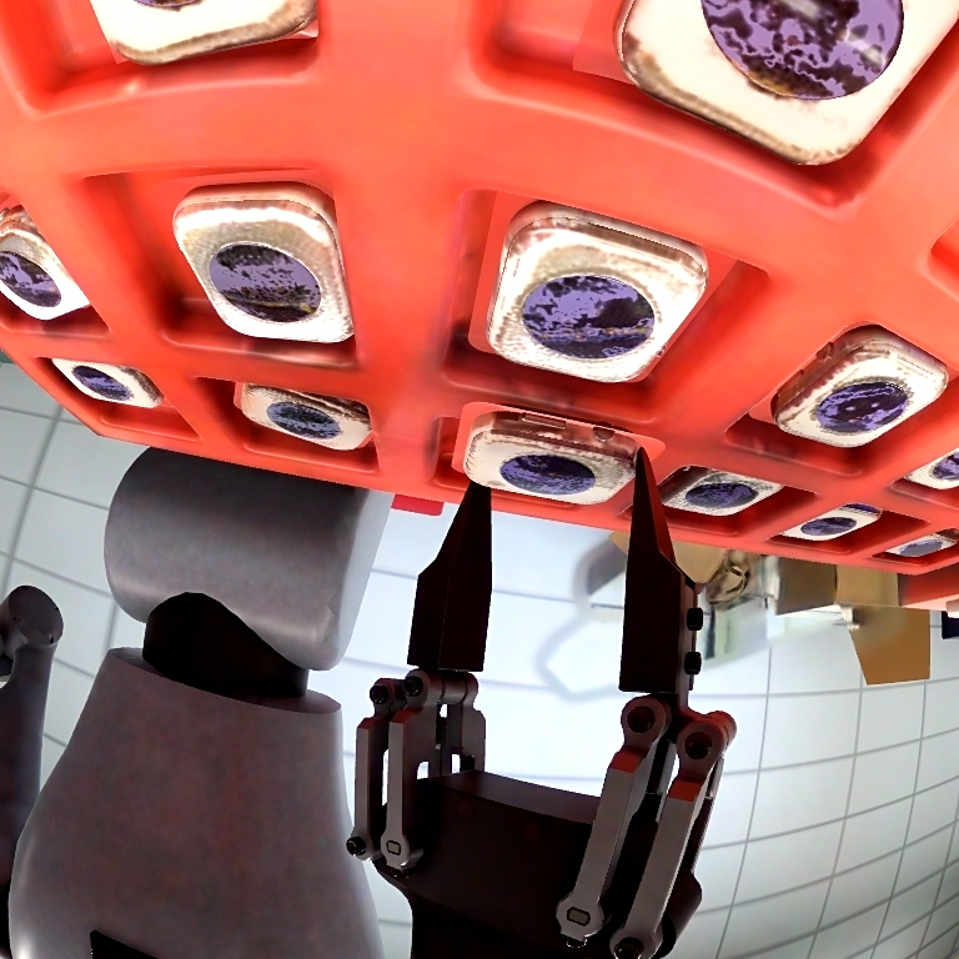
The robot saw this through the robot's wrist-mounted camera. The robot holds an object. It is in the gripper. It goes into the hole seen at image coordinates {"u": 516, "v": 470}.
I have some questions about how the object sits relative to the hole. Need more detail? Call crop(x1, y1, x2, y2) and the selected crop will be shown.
crop(330, 210, 850, 730)
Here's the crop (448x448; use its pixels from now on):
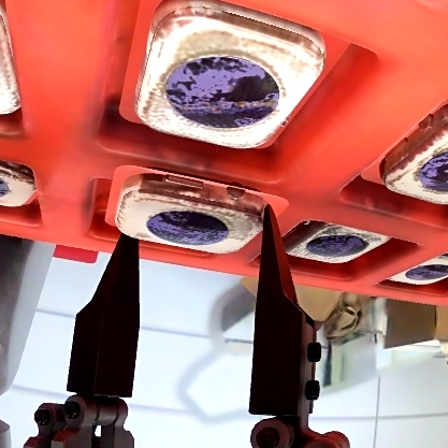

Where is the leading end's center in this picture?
[190, 201]

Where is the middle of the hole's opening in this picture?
[160, 224]

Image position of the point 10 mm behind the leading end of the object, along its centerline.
[187, 230]

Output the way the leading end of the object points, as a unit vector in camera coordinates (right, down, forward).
[0.15, -0.92, 0.37]

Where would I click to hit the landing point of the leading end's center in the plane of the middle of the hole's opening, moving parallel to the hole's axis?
[190, 198]

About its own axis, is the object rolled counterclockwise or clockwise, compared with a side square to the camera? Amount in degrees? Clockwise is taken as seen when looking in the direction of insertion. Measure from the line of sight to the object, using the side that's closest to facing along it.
Clockwise, 12°

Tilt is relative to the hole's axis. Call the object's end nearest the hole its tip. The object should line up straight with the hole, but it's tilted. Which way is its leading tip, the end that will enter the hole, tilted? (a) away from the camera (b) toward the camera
a

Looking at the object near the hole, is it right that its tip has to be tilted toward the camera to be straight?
Yes

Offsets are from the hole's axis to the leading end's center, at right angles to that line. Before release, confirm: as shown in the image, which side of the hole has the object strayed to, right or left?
Right

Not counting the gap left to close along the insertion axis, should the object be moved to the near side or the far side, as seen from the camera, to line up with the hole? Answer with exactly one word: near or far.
far

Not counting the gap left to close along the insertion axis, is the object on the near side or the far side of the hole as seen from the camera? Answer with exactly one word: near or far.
near
